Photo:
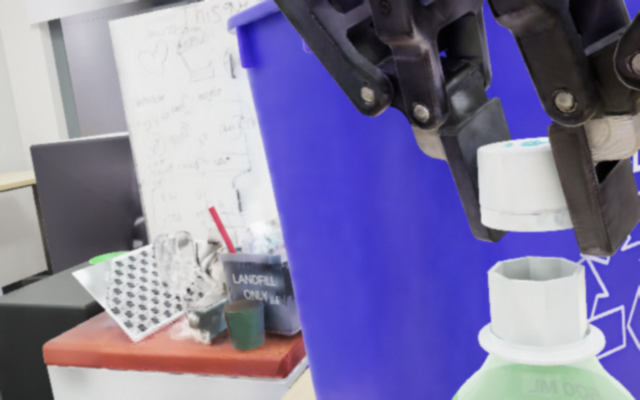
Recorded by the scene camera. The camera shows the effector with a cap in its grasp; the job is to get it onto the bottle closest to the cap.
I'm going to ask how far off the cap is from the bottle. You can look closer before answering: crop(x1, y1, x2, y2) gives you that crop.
crop(400, 110, 640, 350)
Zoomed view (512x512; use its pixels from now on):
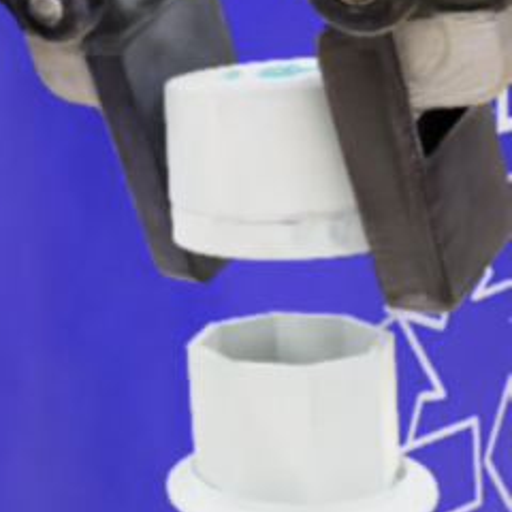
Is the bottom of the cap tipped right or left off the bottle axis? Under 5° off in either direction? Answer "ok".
ok
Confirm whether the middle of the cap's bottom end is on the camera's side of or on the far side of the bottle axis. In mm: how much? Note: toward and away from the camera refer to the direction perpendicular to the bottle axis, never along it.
Far side, 6.0 mm
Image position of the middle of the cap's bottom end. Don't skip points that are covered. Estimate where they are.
(294, 233)
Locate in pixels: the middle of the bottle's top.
(289, 338)
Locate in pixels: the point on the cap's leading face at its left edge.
(174, 238)
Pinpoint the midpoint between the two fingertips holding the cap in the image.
(328, 260)
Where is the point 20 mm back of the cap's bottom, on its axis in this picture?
(284, 76)
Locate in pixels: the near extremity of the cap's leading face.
(296, 260)
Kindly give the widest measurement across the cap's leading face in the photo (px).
248 px
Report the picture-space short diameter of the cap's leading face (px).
51 px
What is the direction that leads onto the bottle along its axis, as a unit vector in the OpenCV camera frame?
[0.11, 0.98, 0.16]
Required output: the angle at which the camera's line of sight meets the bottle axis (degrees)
73°
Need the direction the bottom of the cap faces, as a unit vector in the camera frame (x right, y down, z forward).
[0.12, 0.98, 0.16]
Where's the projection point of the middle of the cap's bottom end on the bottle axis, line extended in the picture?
(283, 244)
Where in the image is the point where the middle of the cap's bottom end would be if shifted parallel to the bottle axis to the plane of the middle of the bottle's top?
(299, 324)
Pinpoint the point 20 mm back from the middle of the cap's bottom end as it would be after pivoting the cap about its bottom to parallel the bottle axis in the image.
(285, 76)
